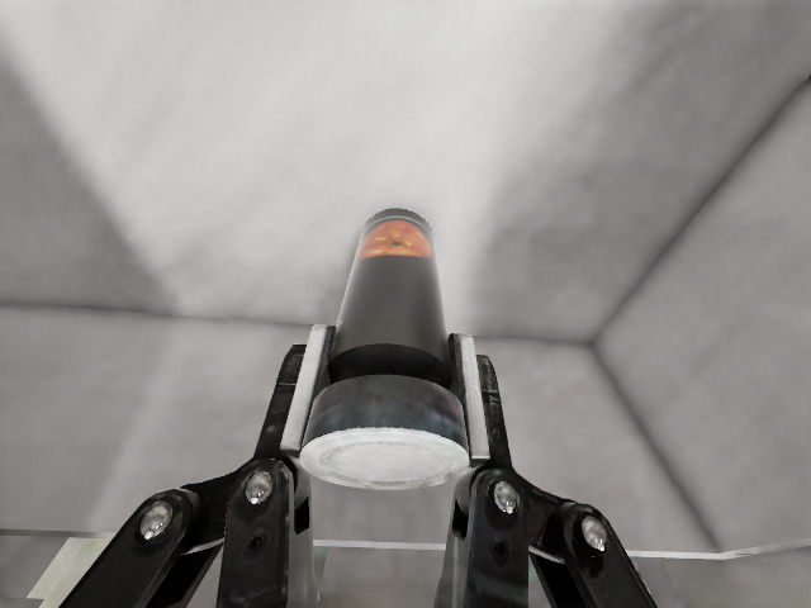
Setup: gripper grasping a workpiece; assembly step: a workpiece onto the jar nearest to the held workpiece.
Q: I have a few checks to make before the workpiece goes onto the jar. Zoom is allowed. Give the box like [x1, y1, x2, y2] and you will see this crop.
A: [250, 220, 550, 520]
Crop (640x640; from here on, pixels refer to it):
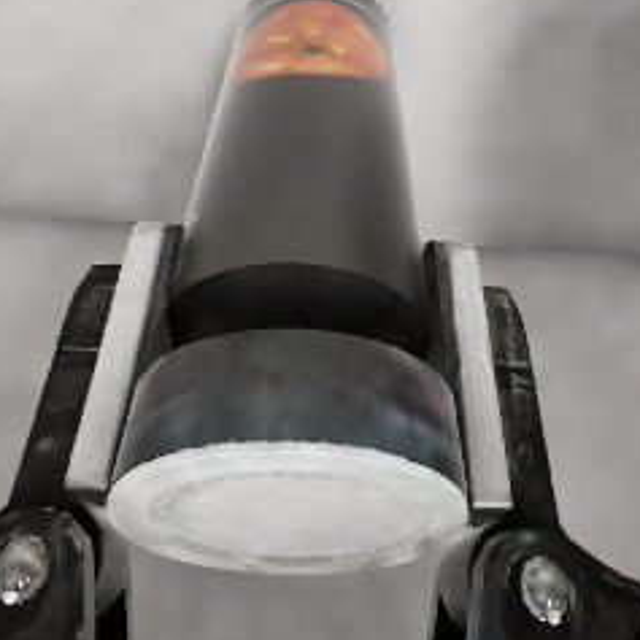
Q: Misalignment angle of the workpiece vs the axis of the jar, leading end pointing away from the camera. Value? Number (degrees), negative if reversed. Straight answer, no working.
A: -1
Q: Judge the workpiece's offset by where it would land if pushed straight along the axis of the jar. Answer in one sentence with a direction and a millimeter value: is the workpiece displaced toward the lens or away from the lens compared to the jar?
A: It is displaced 3.4 mm toward the lens.
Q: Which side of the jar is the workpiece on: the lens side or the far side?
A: the lens side
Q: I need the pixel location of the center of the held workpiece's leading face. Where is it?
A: [295, 415]
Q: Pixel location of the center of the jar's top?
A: [294, 352]
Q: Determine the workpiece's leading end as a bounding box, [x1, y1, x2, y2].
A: [134, 328, 453, 476]
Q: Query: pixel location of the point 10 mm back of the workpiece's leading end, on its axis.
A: [290, 499]
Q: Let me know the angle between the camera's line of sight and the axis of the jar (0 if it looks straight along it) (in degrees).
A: 58 degrees
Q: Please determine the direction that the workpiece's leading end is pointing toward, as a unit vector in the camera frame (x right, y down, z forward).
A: [0.00, -0.68, 0.73]
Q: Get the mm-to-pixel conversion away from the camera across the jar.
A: 3.7
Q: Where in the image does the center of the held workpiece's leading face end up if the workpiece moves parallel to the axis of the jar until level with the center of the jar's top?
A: [300, 339]
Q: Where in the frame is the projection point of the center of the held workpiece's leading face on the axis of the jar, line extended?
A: [289, 427]
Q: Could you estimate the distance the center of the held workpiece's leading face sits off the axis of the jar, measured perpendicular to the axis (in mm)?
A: 3.4 mm
